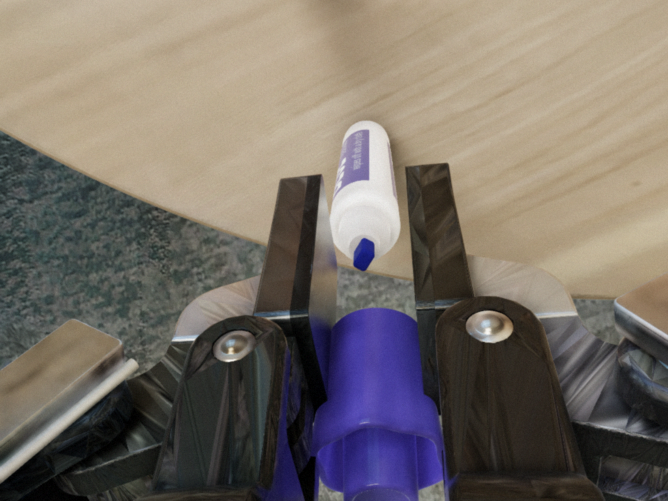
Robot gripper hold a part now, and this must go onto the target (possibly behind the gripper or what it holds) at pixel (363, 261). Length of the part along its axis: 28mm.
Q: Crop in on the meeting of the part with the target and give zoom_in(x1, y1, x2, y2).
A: zoom_in(170, 111, 560, 501)
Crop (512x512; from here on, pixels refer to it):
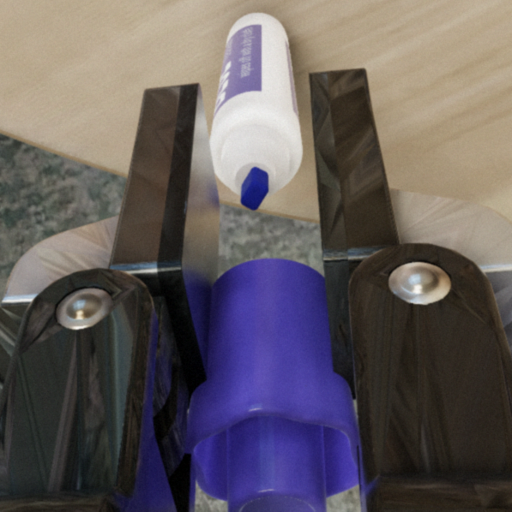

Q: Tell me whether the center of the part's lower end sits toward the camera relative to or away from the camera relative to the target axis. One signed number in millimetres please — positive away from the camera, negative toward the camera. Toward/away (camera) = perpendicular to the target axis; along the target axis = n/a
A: 0

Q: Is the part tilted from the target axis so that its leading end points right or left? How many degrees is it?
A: left, 1 degree

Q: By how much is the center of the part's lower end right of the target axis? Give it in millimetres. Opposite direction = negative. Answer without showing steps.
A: +2

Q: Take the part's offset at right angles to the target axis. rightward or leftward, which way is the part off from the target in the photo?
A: rightward

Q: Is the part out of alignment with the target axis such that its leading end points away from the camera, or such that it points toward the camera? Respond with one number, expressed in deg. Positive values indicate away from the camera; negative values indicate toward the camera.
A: -18

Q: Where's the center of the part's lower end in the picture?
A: (270, 301)

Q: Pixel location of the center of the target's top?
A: (254, 197)

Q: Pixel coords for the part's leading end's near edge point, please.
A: (271, 256)

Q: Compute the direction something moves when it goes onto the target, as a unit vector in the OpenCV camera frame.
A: [0.05, -0.38, 0.92]

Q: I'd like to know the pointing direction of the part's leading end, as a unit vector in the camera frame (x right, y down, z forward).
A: [0.03, -0.65, 0.76]
